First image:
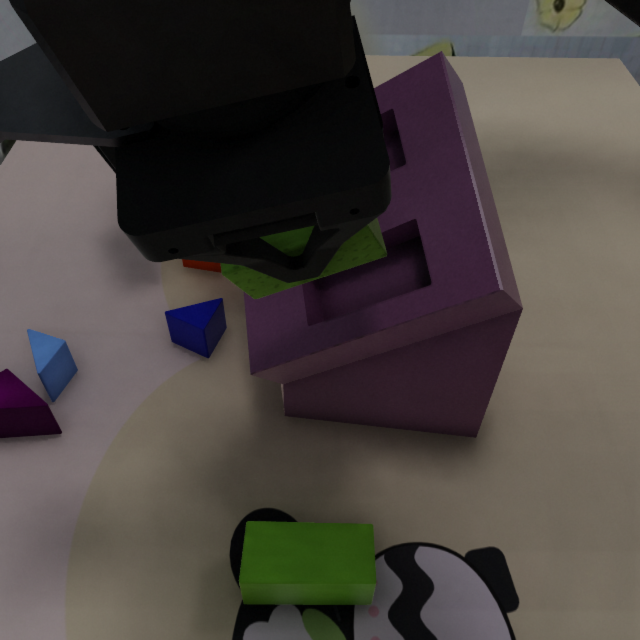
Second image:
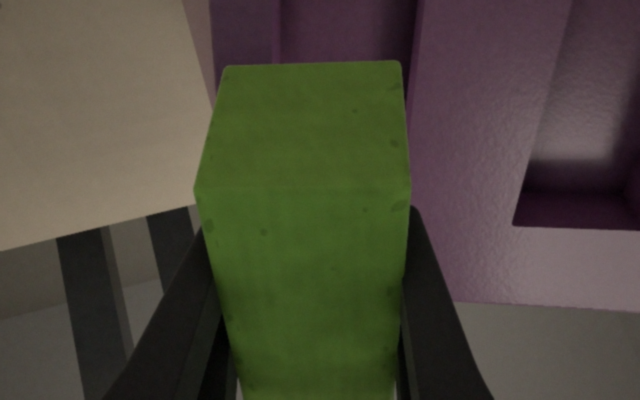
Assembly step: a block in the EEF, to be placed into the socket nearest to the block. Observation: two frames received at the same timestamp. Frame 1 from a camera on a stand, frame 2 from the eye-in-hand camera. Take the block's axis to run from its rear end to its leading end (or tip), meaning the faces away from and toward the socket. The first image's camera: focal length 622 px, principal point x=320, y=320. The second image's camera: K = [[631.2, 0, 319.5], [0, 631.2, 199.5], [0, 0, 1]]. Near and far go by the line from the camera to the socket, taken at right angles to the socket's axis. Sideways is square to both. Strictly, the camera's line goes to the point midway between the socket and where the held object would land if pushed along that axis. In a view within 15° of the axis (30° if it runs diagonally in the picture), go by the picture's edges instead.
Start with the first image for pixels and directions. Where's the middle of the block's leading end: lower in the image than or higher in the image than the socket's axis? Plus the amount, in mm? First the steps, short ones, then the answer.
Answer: Leading end at x=313, y=251, socket at x=360, y=275
Gap along the axis ≈ 40.7 mm
Pushed straight in, it lands at x=361, y=280
Its miss has a component of 4.6 px toward the bottom of the picture
Scale that way ≈ 2.12 px/mm
Offset = 4.6 / 2.12 = 2.2 mm
So: 2.2 mm lower
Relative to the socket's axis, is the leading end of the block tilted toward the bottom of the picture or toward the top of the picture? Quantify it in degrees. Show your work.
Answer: Leading end at x=313, y=251
10 mm back along its center line: x=303, y=241
If it were straight, that would be at x=299, y=243
The difference has a component of 3.9 px toward the top of the picture
At about 2.46 px/mm, that's 3.9 / 2.46 = 1.6 mm
Its rear end leans asin(1.6 / 10) = 9° that way, so its leading end points toward the bottom of the picture
So: 9° down
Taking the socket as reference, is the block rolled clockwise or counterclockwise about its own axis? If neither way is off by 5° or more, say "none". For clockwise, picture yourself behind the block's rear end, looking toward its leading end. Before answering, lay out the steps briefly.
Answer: Across its leading end, its midline runs from x=249, y=274 to x=381, y=226
Matched to the socket, that would run from x=249, y=271 to x=381, y=230
So it's rolled about 3° counterclockwise
So: none
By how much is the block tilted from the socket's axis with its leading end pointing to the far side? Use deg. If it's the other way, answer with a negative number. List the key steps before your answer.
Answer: Leading end at x=313, y=251
10 mm back along its center line: x=303, y=241
If it were straight, that would be at x=299, y=243
The difference has a component of 2.0 px to the near side
At about 1.84 px/mm, that's 2.0 / 1.84 = 1.1 mm
Its rear end leans asin(1.1 / 10) = 6° that way, so its leading end points to the far side
So: 6
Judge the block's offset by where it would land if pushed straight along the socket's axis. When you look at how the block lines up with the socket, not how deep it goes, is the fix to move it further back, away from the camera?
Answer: Yes
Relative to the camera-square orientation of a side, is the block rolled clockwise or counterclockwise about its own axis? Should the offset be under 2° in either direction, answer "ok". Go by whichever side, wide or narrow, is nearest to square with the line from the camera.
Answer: clockwise
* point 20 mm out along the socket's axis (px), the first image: x=338, y=261
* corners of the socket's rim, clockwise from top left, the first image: x=299, y=267, x=417, y=217, x=431, y=284, x=307, y=329
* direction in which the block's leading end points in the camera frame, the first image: [0.38, 0.33, 0.86]
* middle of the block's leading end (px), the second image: x=317, y=198
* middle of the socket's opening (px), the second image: x=340, y=104
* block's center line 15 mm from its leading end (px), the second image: x=313, y=261
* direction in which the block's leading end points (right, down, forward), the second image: [0.04, -0.72, 0.70]
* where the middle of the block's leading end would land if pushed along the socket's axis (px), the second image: x=328, y=102
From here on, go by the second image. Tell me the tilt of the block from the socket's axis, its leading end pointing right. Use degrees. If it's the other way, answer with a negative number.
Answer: -2
